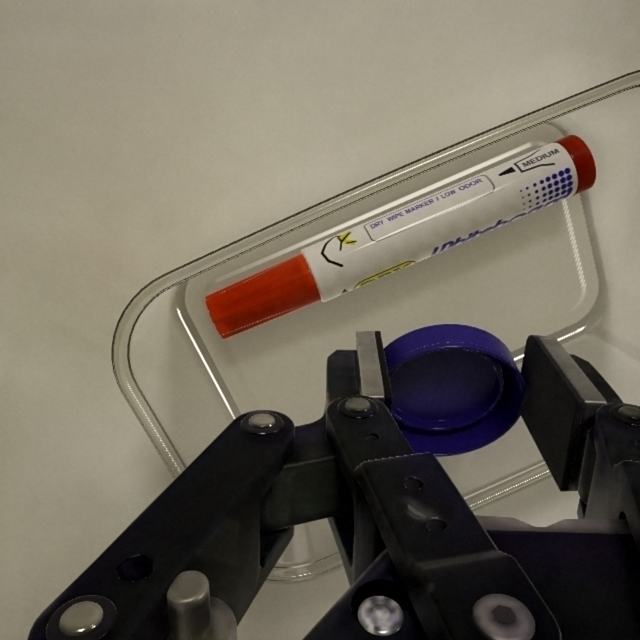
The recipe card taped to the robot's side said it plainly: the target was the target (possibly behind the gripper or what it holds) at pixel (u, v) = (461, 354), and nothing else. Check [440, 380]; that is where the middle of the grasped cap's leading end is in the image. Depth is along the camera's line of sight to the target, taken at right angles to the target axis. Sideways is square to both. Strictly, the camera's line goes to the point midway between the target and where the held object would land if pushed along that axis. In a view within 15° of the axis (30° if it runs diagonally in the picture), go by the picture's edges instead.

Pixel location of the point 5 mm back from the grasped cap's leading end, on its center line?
[443, 393]
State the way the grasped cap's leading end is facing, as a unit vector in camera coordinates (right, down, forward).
[0.00, -0.62, 0.78]
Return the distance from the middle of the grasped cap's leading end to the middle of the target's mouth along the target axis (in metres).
0.0076
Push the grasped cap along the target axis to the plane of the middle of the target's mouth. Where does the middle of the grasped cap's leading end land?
[430, 369]
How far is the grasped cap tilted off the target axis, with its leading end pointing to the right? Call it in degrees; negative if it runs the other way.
19
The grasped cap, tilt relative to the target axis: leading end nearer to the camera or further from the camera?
Nearer
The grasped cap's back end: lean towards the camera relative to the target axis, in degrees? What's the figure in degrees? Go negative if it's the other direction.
-7
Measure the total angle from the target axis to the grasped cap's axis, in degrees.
21
